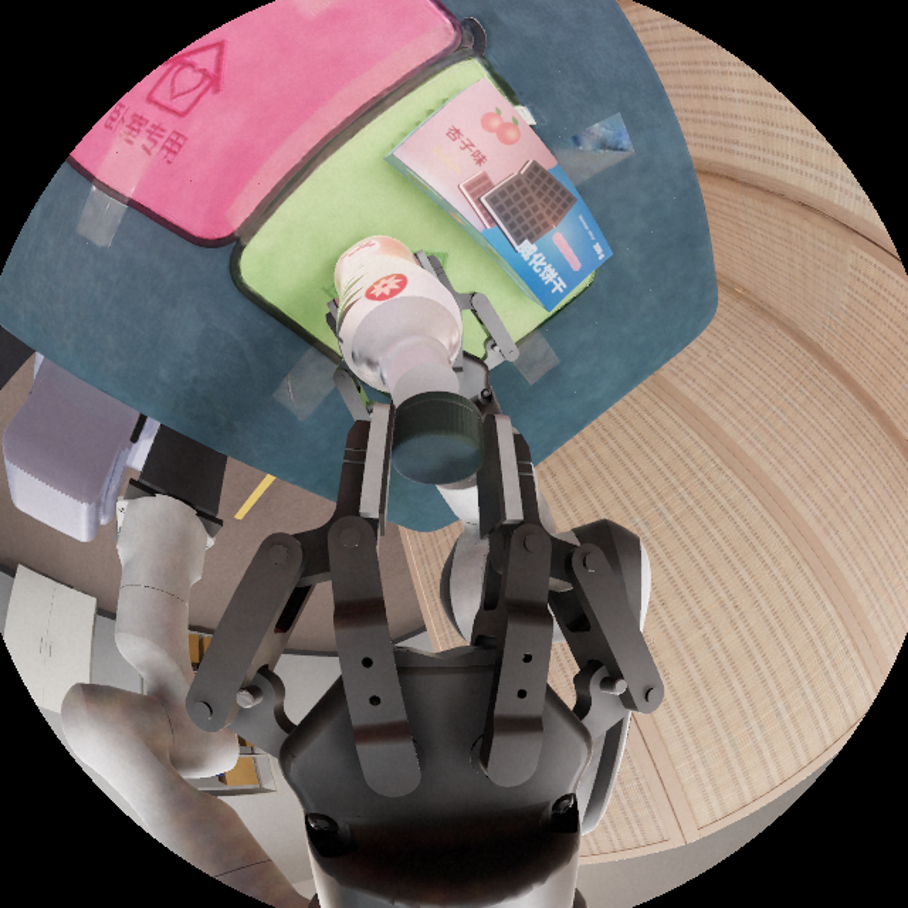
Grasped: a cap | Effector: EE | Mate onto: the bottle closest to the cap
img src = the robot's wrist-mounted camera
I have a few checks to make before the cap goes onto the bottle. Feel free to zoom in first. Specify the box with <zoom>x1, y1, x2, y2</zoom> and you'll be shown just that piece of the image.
<zoom>330, 320, 480, 470</zoom>
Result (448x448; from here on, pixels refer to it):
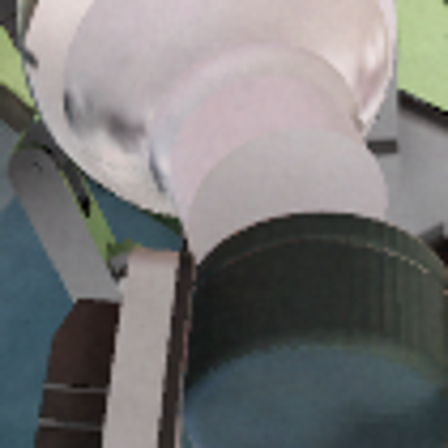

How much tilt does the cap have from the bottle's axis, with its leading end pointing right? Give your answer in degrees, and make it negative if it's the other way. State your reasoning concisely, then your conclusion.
Leading end at (320, 304)
10 mm back along its center line: (321, 372)
If it were straight, that would be at (344, 362)
The difference has a component of 25.6 px left
At about 8.96 px/mm, that's 25.6 / 8.96 = 2.9 mm
Its tail end leans asin(2.9 / 10) = 17° that way, so its leading end points right
=> 17

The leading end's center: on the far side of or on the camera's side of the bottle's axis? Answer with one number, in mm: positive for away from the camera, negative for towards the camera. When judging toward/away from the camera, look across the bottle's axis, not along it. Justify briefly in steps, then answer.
Leading end at (320, 304), bottle at (288, 218)
Gap along the axis ≈ 17.1 mm
Pushed straight on, it lands at (285, 220)
Its miss has a component of 1.3 px away from the camera
Scale that way ≈ 5.96 px/mm
Offset = 1.3 / 5.96 = 0.2 mm
=> 0.2

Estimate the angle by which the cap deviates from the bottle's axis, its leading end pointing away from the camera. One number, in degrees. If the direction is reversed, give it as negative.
-3

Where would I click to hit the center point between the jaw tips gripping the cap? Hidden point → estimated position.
(324, 358)

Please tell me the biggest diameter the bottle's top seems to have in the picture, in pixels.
206

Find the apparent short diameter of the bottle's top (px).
160

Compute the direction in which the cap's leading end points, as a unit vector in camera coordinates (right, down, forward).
[-0.04, -0.82, 0.57]

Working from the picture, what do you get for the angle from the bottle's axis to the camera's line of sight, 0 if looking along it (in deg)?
39

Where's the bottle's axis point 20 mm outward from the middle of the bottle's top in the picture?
(330, 317)
